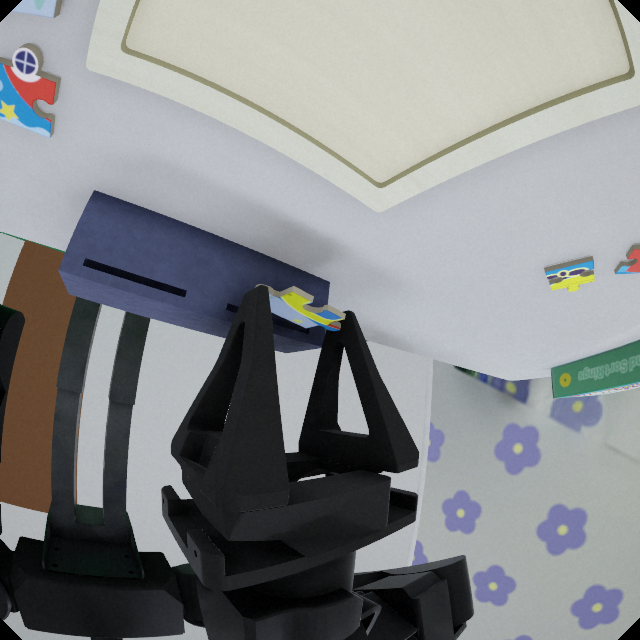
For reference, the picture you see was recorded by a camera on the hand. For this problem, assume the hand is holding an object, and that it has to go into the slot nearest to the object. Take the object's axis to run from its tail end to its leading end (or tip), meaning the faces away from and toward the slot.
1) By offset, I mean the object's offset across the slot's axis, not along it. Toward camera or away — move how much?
3.8 mm toward the camera.
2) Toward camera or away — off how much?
3.8 mm away from the camera.
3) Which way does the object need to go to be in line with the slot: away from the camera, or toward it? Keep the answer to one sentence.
It needs to go toward the camera.
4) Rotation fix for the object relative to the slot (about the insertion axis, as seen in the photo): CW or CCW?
CCW
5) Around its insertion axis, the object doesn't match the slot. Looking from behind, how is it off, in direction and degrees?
Clockwise by 7°
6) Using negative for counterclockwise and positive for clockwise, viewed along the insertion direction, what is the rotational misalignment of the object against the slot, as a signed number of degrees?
+7°
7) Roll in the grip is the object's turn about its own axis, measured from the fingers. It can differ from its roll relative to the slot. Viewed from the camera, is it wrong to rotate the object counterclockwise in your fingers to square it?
No
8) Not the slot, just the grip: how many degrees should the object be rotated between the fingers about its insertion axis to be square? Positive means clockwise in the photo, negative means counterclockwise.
-11°
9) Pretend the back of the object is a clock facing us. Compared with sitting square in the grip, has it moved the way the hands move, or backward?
It has moved the way the hands move, 11°.
